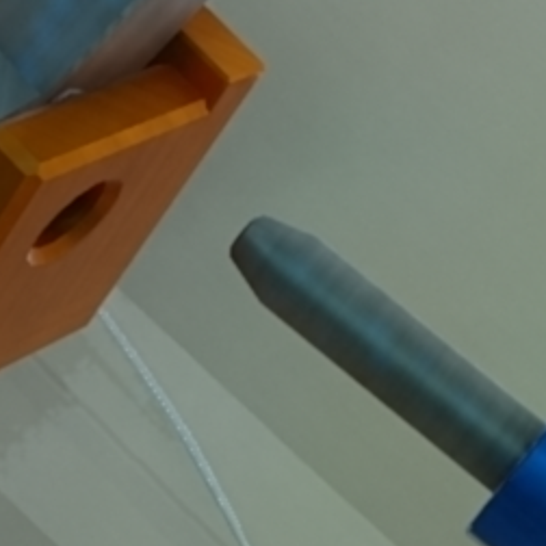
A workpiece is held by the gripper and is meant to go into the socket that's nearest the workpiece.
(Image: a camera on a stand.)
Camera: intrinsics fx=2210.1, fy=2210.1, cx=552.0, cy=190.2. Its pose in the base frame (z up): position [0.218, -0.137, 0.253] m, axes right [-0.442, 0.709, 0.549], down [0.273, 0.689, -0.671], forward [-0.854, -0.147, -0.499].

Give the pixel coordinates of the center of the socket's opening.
(75, 220)

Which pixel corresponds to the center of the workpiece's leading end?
(243, 232)

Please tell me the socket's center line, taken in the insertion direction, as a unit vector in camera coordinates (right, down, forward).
[-0.70, -0.70, 0.14]

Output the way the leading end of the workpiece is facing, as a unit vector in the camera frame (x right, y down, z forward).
[-0.78, -0.63, 0.06]

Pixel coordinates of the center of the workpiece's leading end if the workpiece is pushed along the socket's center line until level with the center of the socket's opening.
(167, 153)

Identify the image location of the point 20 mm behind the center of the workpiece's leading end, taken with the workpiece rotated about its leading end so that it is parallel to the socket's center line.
(447, 443)

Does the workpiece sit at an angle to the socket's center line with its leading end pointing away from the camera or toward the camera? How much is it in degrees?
Toward, 3.8°

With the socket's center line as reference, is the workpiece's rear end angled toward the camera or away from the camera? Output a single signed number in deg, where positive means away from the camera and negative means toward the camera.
3.8

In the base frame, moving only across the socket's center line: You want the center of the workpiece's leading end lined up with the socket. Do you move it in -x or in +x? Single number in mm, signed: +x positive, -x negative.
7

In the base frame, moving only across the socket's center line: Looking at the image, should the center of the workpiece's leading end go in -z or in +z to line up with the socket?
-z

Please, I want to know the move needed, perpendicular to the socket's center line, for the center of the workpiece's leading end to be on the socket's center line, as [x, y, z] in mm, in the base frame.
[7.4, -0.1, -3.8]

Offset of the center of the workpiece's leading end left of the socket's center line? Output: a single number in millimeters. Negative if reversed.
-8

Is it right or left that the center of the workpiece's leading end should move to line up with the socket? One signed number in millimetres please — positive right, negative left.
-8

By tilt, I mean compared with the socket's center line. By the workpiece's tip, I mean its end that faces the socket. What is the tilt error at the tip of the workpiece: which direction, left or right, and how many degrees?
Left, 6.6°

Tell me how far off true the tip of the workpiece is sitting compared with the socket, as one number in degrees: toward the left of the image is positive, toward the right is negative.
6.6°

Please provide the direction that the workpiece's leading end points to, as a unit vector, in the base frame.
[0.12, -0.99, -0.03]

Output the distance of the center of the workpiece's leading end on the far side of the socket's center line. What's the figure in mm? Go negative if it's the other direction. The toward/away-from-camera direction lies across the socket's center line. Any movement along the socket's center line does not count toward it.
3

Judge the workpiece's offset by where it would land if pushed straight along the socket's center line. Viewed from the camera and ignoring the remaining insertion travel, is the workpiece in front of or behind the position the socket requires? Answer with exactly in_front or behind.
behind
